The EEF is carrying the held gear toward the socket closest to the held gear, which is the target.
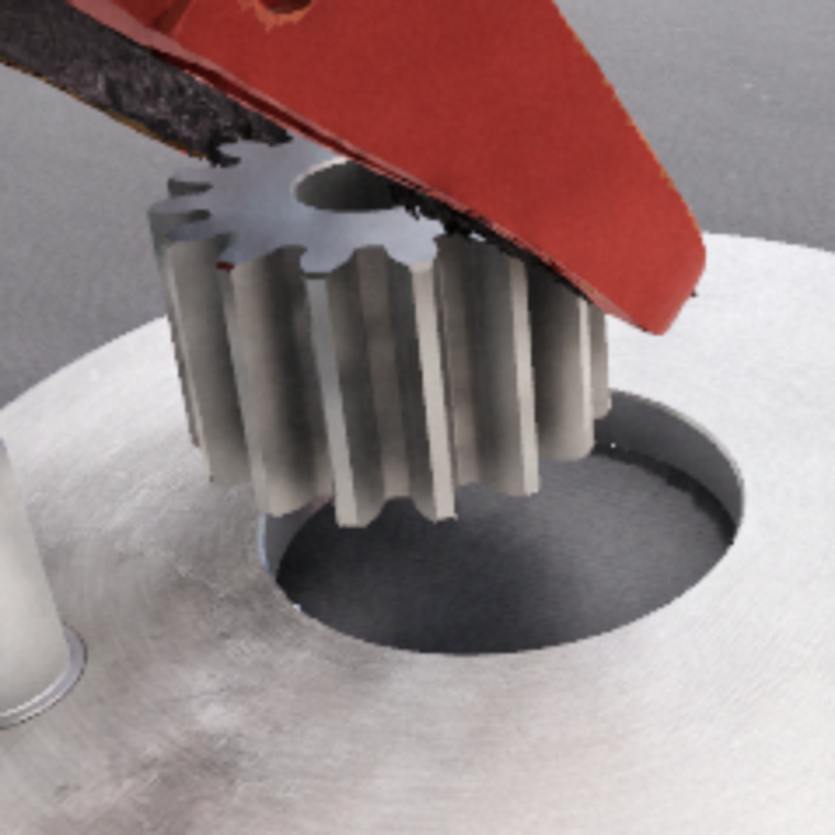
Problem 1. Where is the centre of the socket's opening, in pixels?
(499, 501)
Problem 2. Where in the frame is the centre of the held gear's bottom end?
(400, 416)
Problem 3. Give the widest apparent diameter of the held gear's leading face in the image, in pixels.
419
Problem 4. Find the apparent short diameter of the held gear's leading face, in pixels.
198
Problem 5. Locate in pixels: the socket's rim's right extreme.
(737, 470)
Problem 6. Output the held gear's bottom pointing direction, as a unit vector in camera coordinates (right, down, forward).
[0.08, 0.85, 0.52]
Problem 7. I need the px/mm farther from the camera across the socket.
5.2
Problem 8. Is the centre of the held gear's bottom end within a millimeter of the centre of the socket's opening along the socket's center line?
No
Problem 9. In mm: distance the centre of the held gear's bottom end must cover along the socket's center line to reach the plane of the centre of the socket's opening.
11.4 mm
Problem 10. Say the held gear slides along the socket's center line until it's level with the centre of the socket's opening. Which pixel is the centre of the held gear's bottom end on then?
(414, 509)
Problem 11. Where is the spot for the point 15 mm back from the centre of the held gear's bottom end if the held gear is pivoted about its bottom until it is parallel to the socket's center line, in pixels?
(381, 284)
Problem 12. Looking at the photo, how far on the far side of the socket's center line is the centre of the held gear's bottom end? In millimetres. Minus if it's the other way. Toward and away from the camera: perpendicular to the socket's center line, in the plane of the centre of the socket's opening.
0.8
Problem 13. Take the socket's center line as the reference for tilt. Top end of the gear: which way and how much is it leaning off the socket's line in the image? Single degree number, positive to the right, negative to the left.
2°
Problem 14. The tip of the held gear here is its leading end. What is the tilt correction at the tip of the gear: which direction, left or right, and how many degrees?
Right, 2°
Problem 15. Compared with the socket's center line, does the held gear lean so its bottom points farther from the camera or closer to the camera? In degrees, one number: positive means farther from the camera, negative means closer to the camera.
-1
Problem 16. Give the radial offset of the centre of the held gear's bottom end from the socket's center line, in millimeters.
9.1
